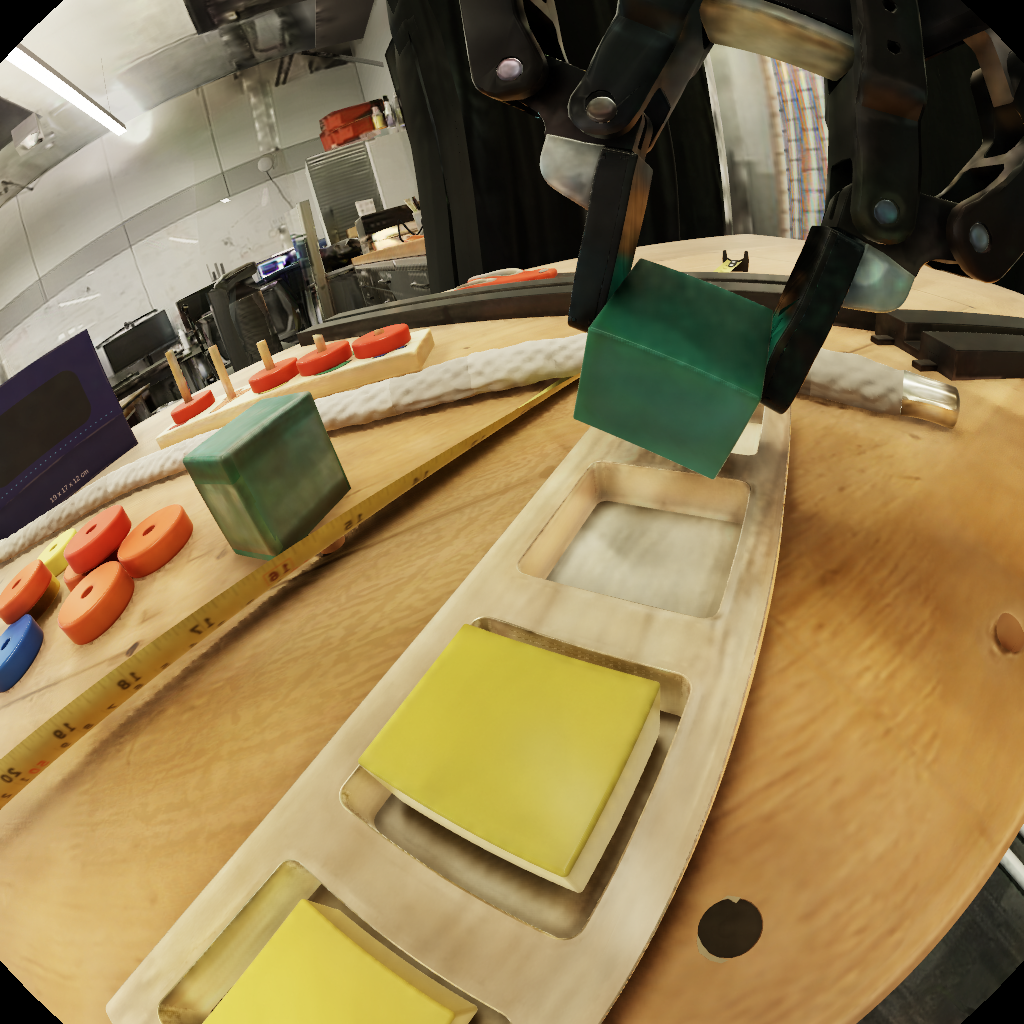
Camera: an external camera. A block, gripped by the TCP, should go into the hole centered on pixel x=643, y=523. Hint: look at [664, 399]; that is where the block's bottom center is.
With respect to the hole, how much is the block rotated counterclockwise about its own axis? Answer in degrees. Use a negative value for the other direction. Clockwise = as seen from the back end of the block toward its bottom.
1
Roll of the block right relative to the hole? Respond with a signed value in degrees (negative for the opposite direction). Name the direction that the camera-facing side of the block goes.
1
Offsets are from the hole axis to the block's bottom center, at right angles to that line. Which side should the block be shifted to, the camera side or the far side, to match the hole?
The camera side, 26.9 mm.
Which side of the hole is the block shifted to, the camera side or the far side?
The far side, 26.9 mm.
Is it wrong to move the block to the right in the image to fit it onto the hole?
Yes
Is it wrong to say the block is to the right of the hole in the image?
No
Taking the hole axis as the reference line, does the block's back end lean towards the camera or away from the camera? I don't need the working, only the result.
Towards
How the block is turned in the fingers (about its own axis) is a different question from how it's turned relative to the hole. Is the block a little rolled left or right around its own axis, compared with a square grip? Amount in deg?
Left, 1°
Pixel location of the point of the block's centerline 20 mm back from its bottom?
[689, 329]
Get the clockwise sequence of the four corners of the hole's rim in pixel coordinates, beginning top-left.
[594, 460], [752, 482], [715, 622], [510, 570]
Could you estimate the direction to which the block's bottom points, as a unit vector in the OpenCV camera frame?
[-0.02, 0.52, 0.85]
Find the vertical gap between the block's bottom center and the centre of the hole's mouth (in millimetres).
13.8 mm
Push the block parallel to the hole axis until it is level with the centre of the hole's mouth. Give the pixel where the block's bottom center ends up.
[666, 452]
